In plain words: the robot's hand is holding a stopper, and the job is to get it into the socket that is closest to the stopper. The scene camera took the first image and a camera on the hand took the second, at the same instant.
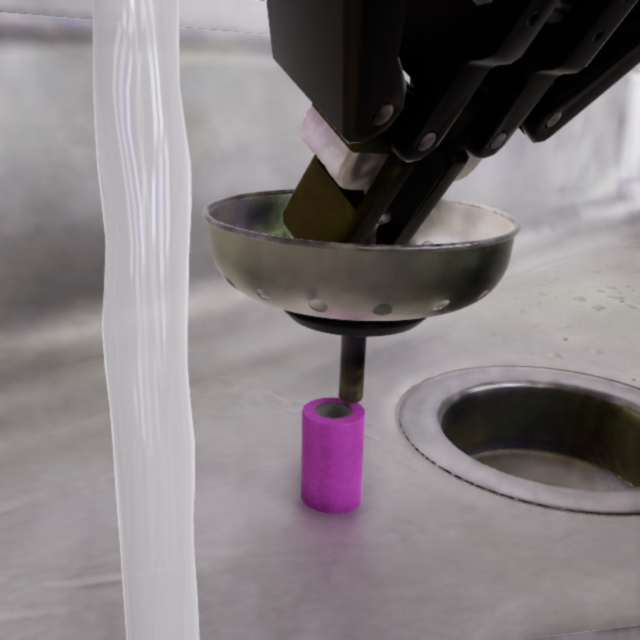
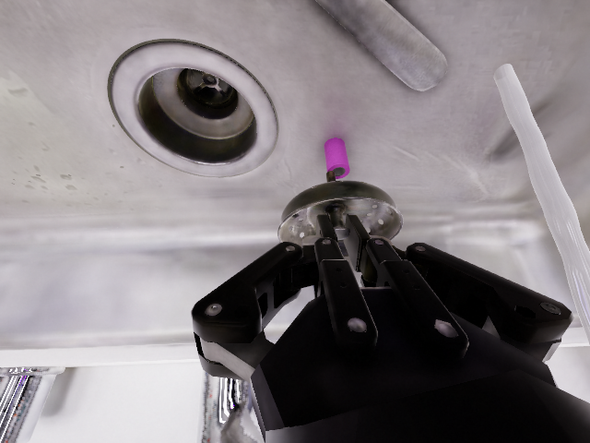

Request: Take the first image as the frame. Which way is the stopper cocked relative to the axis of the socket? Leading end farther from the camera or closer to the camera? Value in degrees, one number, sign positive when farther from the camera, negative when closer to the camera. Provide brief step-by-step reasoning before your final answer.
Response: Leading end at [350, 400]
30 mm back along its center line: [356, 295]
If it were straight, that would be at [354, 295]
The difference has a component of 0.2 px closer to the camera
At about 1.06 px/mm, that's 0.2 / 1.06 = 0.2 mm
Its tail end leans asin(0.2 / 30) = 0° that way
Answer: 0
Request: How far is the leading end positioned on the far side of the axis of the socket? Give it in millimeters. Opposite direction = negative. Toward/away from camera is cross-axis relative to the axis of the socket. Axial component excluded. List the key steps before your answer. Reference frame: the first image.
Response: The first image: leading end at [350, 400], socket at [333, 410]
The second image: leading end at [330, 172], socket at [338, 171]
Let g be the gap along the axis, d the offset away from the first image's camera, and s the offset to the right in the first image
s ≈ 4.4 mm
In the first image it looks 3.0 mm out along the axis: 0.9 g + 0.43 d - 0.01 s = 3.0
In the second image it looks -6.1 mm across the axis (right is positive): -0.89 d - 0.46 s = -6.1
Solving: g = 1.2 mm, d = 4.6 mm
Answer: +4.6
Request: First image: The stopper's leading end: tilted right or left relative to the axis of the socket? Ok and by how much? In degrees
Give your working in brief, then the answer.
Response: Leading end at [350, 400]
30 mm back along its center line: [356, 295]
If it were straight, that would be at [354, 295]
The difference has a component of 1.5 px right
At about 3.82 px/mm, that's 1.5 / 3.82 = 0.4 mm
Its tail end leans asin(0.4 / 30) = 1° that way, so its leading end points left
Answer: left, 1°
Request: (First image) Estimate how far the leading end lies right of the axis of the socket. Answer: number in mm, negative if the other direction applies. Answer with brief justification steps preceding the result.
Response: Leading end at [350, 400], socket at [333, 410]
Gap along the axis ≈ 1.1 mm
Pushed straight in, it lands at [350, 403]
Its miss has a component of 16.3 px right
Scale that way ≈ 3.67 px/mm
Offset = 16.3 / 3.67 = 4.4 mm
Answer: +4.4
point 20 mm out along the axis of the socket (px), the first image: [335, 340]
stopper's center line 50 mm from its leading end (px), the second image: [338, 231]
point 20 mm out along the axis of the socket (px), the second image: [342, 193]
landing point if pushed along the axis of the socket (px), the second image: [330, 171]
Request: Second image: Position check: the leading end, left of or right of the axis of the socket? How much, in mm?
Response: left, 6.2 mm
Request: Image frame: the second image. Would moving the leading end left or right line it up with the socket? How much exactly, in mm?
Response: right, 6.2 mm
